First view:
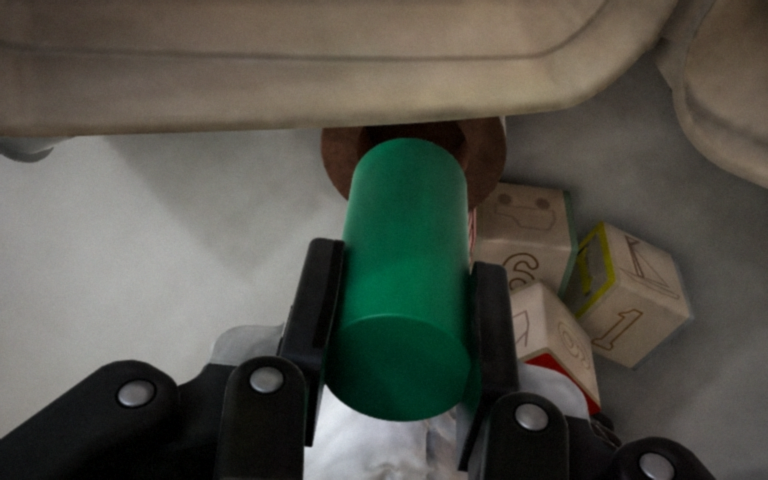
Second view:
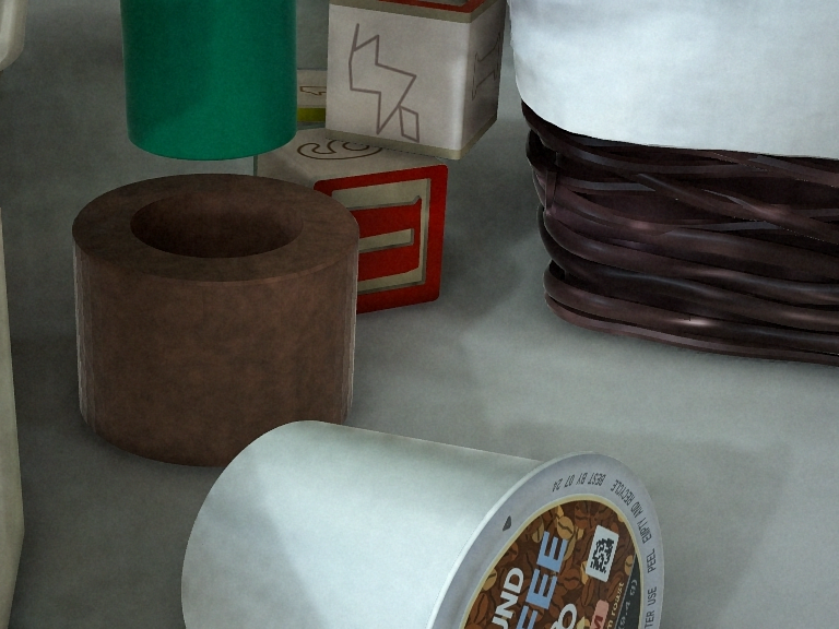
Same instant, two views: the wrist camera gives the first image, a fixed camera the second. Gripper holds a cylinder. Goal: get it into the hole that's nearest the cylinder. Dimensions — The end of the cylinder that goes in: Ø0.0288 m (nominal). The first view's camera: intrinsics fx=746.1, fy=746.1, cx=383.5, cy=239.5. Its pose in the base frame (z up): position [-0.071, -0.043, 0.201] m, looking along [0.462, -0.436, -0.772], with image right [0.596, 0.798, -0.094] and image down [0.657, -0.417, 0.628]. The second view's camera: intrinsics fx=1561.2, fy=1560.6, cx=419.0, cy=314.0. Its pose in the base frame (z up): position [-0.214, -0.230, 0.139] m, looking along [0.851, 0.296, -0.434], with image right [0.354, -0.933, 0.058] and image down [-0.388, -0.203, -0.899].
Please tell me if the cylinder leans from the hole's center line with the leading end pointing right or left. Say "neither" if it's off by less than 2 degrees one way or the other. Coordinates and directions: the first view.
neither

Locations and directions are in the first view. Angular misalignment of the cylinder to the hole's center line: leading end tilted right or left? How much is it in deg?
Left, 1 degree

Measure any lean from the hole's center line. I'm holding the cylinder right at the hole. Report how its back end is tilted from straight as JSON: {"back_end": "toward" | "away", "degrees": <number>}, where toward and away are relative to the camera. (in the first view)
{"back_end": "toward", "degrees": 2}

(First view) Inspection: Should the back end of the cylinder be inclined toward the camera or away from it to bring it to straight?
The back end should be inclined 2° away from the camera.

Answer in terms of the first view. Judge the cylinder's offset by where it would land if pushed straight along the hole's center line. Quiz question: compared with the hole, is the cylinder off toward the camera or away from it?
Toward it

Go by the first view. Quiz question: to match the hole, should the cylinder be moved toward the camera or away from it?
Away from it

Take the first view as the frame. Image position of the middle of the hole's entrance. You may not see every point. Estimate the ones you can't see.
(412, 154)

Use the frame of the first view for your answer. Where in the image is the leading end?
(409, 188)

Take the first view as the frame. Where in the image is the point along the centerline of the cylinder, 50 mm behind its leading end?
(398, 330)

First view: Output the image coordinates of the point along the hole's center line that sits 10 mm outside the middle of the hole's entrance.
(409, 175)

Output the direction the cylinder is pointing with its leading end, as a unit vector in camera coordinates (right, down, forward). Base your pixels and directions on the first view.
[0.07, -0.61, 0.79]

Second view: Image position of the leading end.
(212, 132)

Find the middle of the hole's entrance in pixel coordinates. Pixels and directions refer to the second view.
(217, 223)

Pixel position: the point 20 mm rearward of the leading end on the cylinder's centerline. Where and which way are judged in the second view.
(208, 15)

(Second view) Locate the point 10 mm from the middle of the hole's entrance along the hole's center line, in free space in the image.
(217, 168)

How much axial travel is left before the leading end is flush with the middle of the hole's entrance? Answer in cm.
1.7 cm

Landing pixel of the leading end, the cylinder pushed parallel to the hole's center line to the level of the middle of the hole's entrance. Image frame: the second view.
(212, 223)

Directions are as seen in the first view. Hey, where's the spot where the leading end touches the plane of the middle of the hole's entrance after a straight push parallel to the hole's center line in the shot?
(413, 152)
